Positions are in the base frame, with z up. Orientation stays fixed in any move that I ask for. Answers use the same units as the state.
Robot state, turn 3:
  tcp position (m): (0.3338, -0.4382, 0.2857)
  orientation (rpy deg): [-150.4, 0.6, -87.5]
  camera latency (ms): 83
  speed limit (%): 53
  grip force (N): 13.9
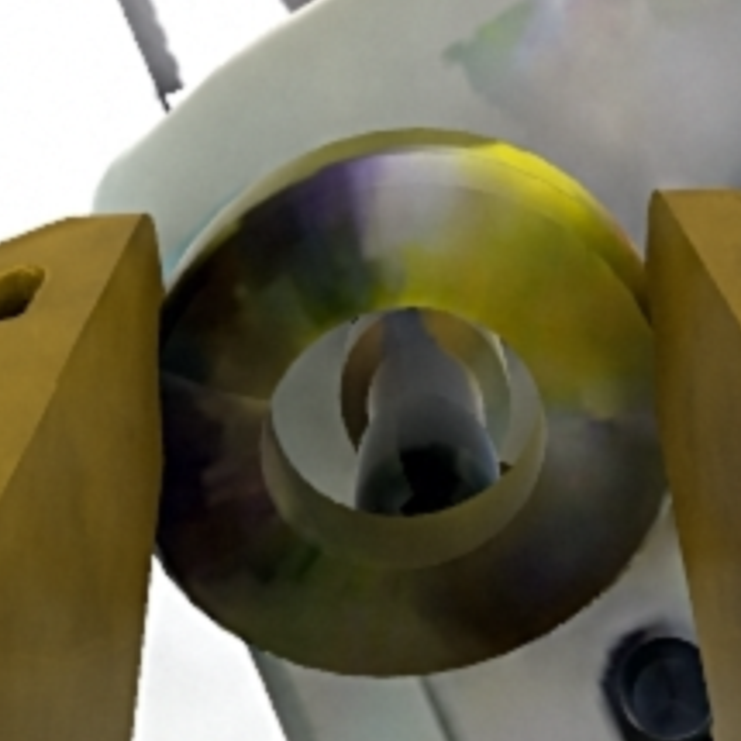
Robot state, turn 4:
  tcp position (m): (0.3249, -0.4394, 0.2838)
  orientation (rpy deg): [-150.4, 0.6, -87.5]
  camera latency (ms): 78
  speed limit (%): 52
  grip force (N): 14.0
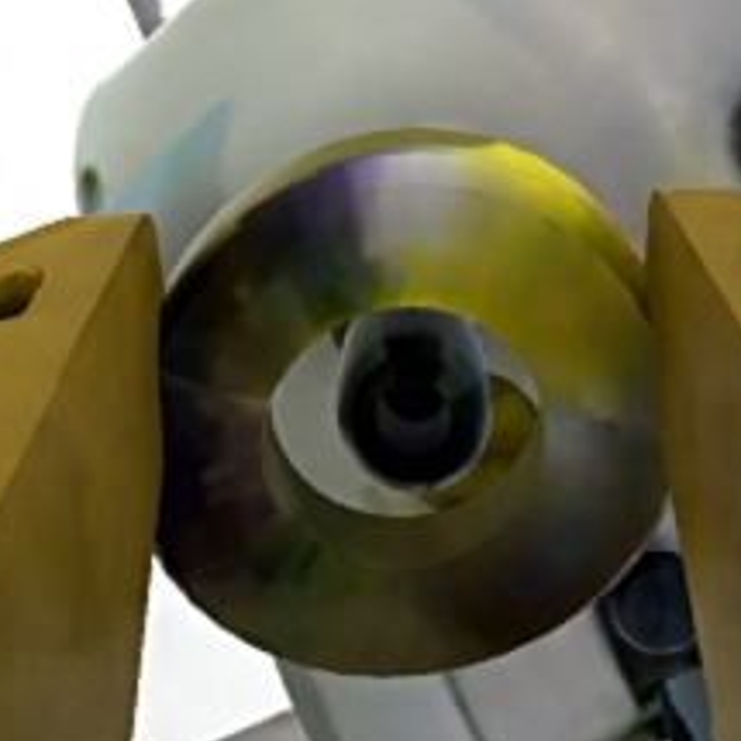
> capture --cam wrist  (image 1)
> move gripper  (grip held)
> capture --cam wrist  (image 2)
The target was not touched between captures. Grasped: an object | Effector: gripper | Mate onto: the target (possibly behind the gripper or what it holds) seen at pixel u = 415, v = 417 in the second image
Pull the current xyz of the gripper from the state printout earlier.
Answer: (0.3249, -0.4394, 0.2838)
